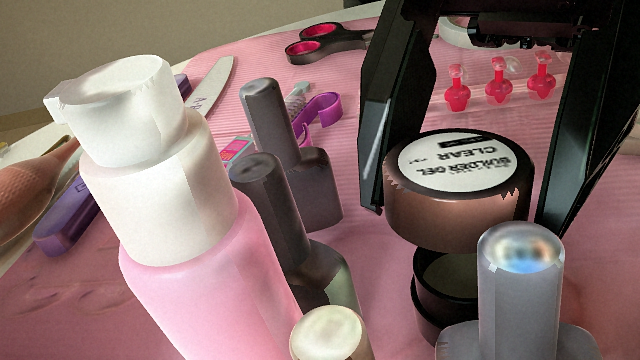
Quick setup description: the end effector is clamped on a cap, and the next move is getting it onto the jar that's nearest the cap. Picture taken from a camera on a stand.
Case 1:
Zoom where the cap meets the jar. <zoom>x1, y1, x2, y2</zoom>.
<zoom>310, 80, 590, 360</zoom>
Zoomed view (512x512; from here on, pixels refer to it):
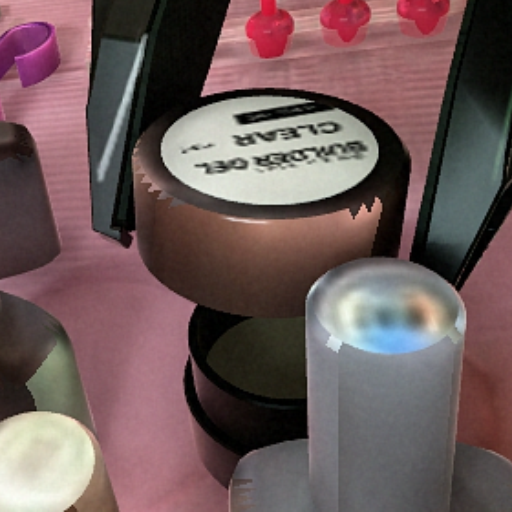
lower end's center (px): [263, 236]
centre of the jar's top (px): [285, 328]
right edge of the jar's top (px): [390, 324]
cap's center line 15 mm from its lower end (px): [265, 148]
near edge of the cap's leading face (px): [270, 321]
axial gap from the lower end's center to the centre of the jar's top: 26 mm
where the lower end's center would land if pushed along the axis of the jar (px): [274, 357]
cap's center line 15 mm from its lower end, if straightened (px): [255, 154]
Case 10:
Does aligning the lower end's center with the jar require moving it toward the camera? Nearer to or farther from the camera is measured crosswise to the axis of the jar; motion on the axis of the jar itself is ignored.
no
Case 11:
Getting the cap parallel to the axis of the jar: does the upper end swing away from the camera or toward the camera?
toward
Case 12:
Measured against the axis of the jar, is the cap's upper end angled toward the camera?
no
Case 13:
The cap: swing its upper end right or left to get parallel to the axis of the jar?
left
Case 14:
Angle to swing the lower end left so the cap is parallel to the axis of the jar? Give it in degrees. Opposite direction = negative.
-5
